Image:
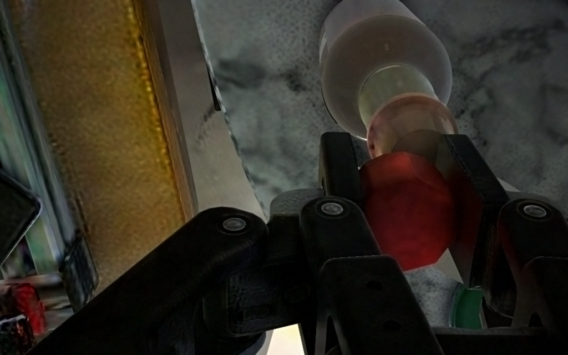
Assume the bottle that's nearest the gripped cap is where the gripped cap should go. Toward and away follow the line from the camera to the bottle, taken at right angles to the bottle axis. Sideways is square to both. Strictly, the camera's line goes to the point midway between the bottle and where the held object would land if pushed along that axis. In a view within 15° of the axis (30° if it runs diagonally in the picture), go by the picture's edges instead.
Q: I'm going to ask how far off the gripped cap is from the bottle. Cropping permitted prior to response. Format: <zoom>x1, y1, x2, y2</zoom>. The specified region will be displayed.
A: <zoom>220, 70, 460, 310</zoom>
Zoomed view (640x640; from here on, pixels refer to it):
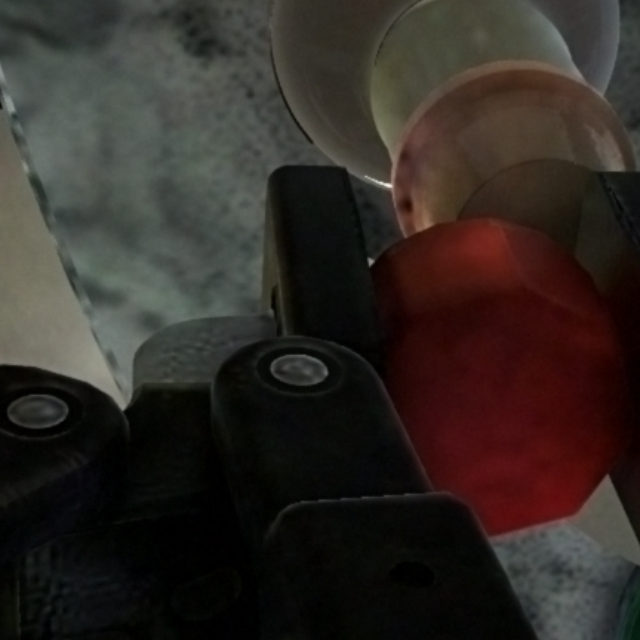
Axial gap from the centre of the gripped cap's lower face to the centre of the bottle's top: 15 mm
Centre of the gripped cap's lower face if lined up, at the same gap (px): [569, 305]
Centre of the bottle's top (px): [542, 246]
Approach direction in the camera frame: [0.04, -0.37, 0.93]

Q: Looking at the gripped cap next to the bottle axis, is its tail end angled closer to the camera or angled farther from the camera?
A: Farther

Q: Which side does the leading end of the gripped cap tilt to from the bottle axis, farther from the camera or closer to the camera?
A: Closer
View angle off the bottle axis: 23 degrees

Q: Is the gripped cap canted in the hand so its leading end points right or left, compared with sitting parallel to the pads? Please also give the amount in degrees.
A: 0 degrees

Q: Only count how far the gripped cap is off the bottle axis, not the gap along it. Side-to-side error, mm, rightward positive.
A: -10 mm

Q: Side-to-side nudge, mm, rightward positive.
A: 10 mm
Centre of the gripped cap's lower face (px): [467, 339]
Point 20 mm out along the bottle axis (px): [578, 326]
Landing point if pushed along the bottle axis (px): [449, 279]
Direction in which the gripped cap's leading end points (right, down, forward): [-0.01, -0.46, 0.89]
